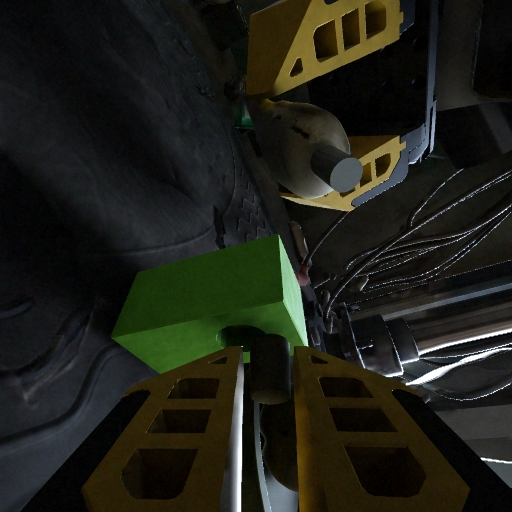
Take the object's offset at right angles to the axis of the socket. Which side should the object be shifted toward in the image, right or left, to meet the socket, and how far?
Left, 9.9 mm

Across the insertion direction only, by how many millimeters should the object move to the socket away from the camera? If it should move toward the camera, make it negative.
+2.4 mm

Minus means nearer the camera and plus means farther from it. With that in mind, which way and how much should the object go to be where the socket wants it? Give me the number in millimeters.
+2.4 mm

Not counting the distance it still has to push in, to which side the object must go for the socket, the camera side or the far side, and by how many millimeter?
To the far side, 2.4 mm.
